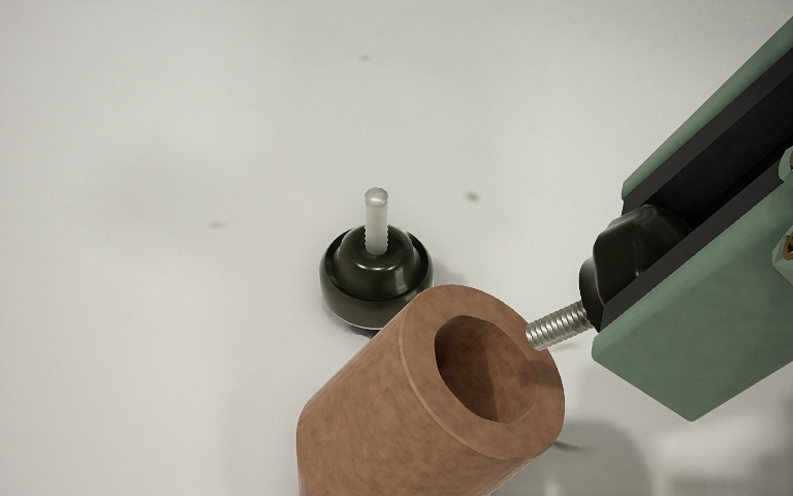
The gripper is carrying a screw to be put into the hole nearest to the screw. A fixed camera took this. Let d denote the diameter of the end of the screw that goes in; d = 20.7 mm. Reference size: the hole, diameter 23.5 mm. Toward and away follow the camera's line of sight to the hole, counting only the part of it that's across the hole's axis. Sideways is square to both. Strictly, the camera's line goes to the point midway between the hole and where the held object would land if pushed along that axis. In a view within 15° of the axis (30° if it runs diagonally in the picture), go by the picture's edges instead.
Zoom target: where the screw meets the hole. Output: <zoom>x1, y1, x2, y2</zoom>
<zoom>360, 256, 600, 496</zoom>
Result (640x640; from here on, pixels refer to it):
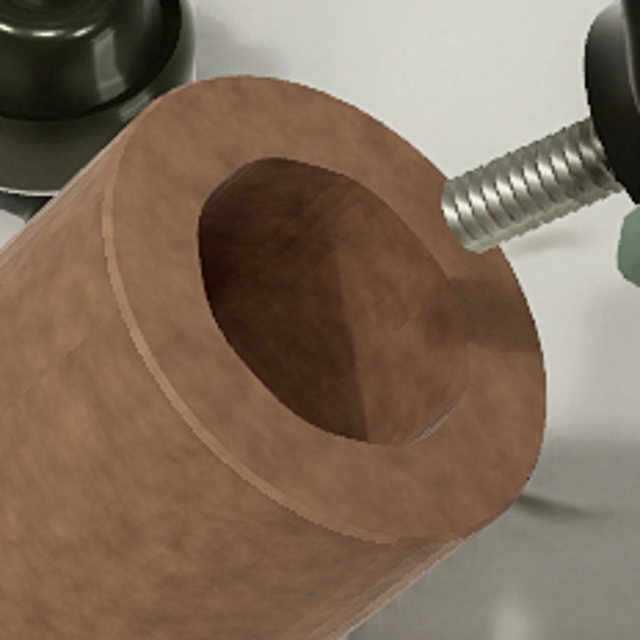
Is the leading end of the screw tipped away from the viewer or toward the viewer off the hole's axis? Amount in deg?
5° toward
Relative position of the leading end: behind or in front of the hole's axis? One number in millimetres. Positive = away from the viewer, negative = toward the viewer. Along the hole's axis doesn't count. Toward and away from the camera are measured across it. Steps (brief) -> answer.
Leading end at (468, 214), hole at (334, 299)
Gap along the axis ≈ 12.6 mm
Pushed straight in, it lands at (364, 303)
Its miss has a component of 20.0 px away from the viewer
Scale that way ≈ 9.18 px/mm
Offset = 20.0 / 9.18 = 2.2 mm
Answer: 2.2
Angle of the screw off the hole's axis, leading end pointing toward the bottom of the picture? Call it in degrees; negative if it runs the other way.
-14
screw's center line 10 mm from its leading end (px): (581, 164)
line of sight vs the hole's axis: 49°
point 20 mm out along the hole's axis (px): (501, 154)
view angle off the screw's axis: 58°
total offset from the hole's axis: 2.7 mm
